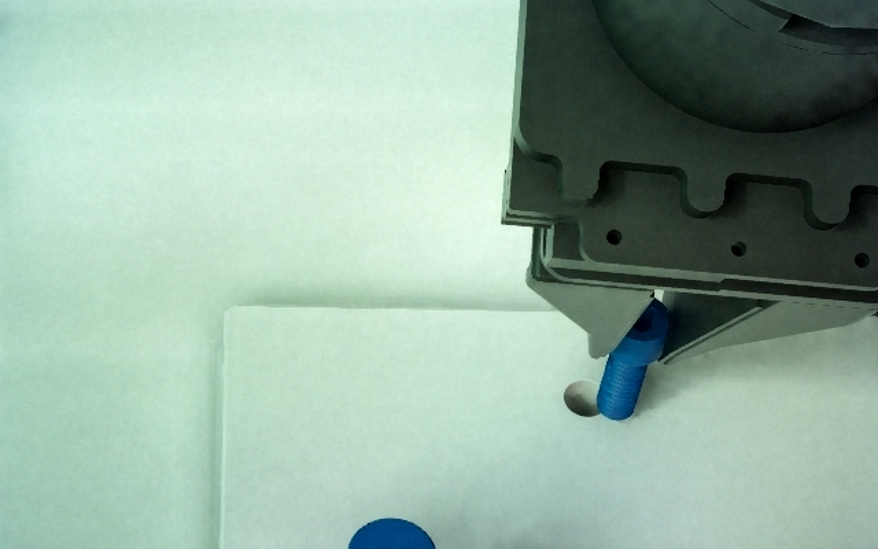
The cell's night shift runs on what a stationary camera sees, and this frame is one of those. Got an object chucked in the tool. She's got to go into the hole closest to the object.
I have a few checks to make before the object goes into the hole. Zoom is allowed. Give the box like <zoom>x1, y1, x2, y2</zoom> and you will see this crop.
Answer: <zoom>530, 280, 710, 460</zoom>
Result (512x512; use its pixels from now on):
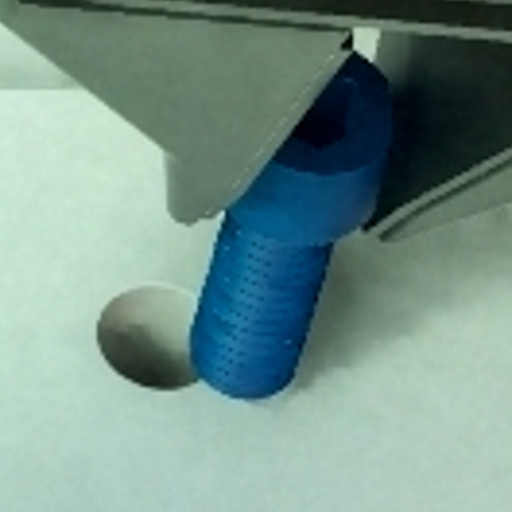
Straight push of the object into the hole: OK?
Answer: Not yet. Swing the object's upper end 4° closer to the camera, pivoting on its leading end. Shift the object 6.1 mm left and 0.9 mm farther from the camera. Then slide it straight in.
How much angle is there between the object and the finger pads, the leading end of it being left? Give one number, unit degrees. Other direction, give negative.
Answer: -1
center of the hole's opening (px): (159, 335)
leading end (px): (241, 355)
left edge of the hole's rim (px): (99, 320)
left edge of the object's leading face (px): (186, 341)
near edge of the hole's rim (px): (147, 385)
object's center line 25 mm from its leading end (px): (301, 132)
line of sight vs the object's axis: 40°
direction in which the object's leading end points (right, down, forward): [-0.11, 0.66, 0.74]
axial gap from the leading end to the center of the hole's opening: 1.4 mm
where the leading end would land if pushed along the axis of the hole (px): (239, 366)
